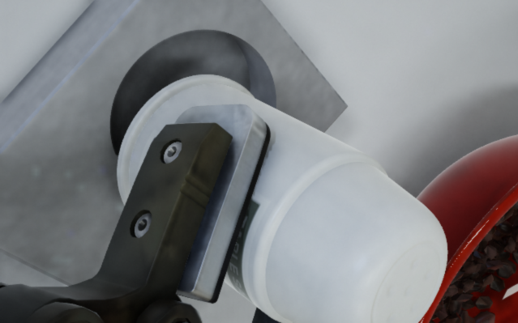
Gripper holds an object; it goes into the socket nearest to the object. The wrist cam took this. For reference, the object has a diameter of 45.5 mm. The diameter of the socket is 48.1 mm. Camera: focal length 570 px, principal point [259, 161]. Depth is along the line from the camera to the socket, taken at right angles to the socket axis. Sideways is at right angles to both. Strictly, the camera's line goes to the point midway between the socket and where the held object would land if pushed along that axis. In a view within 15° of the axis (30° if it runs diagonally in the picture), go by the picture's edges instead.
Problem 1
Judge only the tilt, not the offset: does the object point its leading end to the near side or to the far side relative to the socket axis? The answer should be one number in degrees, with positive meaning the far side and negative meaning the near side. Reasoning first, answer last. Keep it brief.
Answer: If it were straight, the object would be seen about 33° from end-on
It's seen about 39° from end-on
Its rear end leans 39 - 33 = 6° to the far side, so its leading end points to the near side
Answer: -6
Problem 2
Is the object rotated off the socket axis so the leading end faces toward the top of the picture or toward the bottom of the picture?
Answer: down
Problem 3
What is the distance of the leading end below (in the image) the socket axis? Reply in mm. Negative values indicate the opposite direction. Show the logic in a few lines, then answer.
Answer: Leading end at [195, 157], socket at [198, 118]
Gap along the axis ≈ 5.2 mm
Pushed straight in, it lands at [188, 149]
Its miss has a component of 29.8 px toward the bottom of the picture
Scale that way ≈ 3.66 px/mm
Offset = 29.8 / 3.66 = 8.1 mm
Answer: 8.1
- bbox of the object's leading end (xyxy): [116, 73, 261, 234]
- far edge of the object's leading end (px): [238, 199]
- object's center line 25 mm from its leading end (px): [251, 192]
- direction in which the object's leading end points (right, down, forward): [-0.61, -0.34, 0.71]
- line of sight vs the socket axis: 31 degrees
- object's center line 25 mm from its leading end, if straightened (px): [235, 200]
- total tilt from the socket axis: 10 degrees
